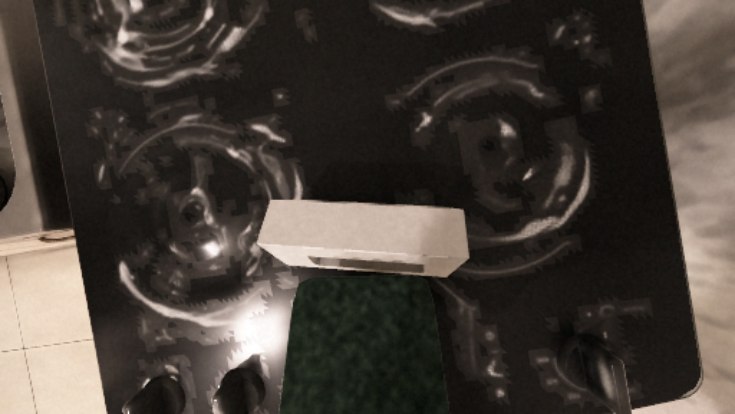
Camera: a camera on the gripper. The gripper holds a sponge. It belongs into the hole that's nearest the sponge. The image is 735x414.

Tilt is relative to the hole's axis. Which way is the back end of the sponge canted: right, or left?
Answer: It's canted right.
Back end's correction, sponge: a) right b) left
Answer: b
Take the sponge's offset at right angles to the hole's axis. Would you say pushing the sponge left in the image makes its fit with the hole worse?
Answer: Yes
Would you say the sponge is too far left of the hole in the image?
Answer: Yes
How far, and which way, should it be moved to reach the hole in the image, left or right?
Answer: 2 mm right
